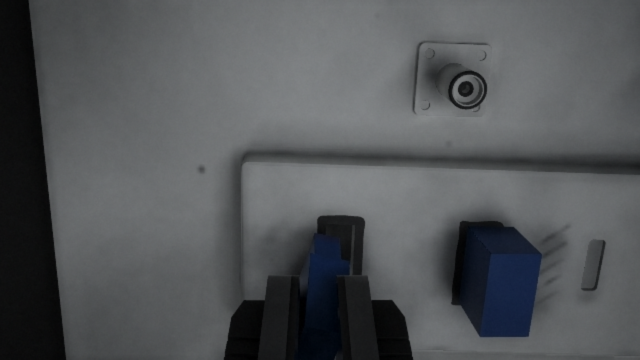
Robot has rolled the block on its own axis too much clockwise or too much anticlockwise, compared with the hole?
clockwise
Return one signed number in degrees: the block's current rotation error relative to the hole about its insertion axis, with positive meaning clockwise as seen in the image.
13
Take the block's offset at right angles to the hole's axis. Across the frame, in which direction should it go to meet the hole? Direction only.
right
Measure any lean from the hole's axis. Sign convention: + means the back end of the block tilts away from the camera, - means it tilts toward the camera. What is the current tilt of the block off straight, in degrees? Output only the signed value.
+14
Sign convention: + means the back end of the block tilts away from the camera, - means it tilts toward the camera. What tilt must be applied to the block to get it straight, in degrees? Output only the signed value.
-14
